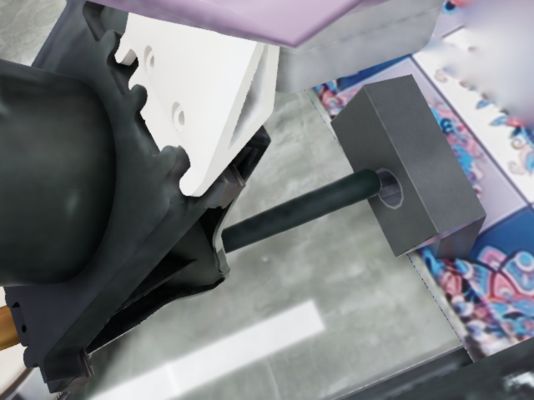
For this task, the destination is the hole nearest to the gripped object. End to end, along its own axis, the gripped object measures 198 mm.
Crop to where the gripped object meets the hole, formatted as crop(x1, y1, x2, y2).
crop(300, 110, 430, 240)
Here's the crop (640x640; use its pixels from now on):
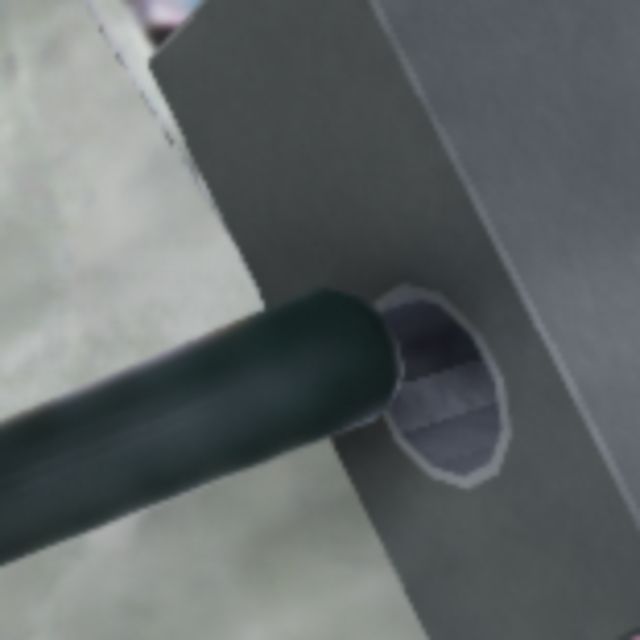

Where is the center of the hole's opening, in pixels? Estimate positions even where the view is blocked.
(435, 386)

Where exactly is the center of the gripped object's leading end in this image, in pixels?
(378, 339)

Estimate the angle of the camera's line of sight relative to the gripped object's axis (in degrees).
60

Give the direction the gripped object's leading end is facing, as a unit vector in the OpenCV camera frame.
[0.88, -0.34, 0.34]

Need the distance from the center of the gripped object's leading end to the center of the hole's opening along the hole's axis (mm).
1.9

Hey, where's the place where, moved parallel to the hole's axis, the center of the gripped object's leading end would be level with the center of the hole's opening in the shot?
(394, 334)

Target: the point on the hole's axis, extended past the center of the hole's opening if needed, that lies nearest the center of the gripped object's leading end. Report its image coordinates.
(419, 391)

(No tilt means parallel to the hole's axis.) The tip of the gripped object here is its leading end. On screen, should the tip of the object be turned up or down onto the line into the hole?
down

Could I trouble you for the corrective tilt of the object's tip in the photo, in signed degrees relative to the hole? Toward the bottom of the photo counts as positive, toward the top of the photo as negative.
+4°

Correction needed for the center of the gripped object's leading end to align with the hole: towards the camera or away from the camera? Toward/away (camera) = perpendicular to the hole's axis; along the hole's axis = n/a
Towards

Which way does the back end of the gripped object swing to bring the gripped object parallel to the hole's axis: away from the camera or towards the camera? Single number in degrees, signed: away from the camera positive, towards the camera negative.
-7

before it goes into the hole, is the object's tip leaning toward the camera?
yes
